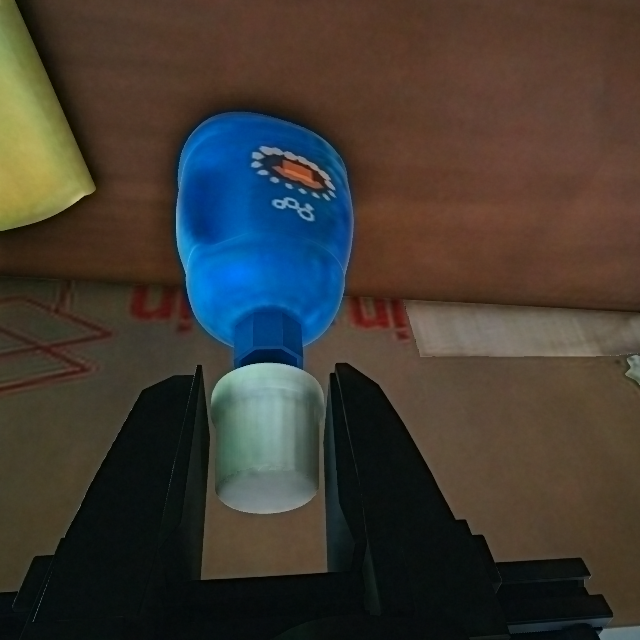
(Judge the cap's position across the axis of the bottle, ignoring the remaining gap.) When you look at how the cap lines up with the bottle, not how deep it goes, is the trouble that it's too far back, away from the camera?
No
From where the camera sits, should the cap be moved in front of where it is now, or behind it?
behind
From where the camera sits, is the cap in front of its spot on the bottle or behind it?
in front
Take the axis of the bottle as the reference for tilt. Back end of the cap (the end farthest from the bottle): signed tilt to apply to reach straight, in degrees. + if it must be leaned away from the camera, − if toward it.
3°
